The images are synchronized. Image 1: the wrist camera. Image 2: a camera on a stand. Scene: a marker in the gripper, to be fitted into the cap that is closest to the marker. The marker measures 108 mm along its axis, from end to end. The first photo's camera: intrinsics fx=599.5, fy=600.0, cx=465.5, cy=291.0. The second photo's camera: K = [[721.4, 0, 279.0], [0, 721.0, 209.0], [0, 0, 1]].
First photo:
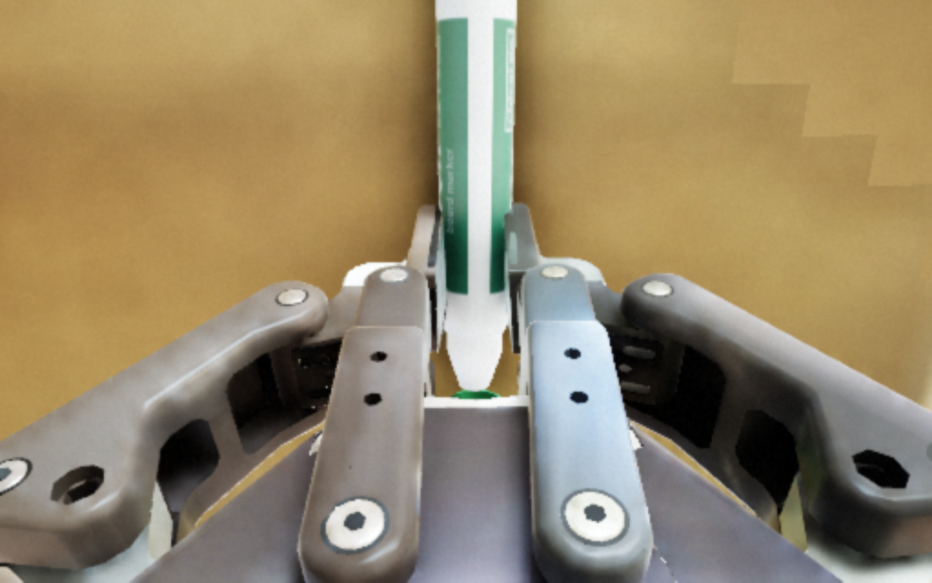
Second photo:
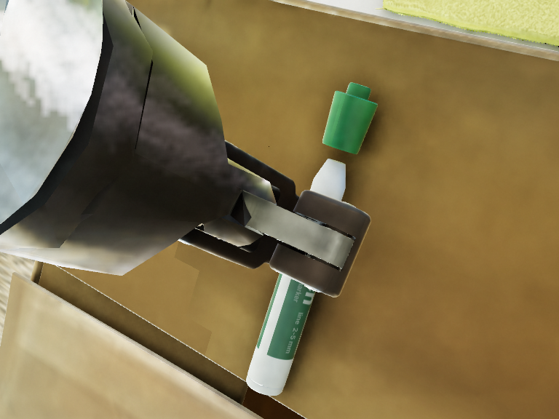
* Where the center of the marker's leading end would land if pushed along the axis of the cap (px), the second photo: [340, 148]
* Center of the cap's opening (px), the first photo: [476, 403]
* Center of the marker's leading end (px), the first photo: [474, 383]
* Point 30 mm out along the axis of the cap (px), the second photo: [317, 213]
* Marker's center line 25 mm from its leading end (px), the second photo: [319, 215]
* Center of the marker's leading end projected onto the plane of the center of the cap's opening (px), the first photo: [474, 402]
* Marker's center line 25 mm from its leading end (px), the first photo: [474, 296]
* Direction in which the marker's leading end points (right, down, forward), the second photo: [0.30, -0.94, -0.16]
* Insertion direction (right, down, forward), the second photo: [0.31, -0.94, -0.16]
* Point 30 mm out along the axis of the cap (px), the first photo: [477, 299]
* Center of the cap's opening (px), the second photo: [339, 148]
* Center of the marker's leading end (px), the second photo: [336, 161]
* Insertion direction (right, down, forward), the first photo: [0.00, 0.95, 0.32]
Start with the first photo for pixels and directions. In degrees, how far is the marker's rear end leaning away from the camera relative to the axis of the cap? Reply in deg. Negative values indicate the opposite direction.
1
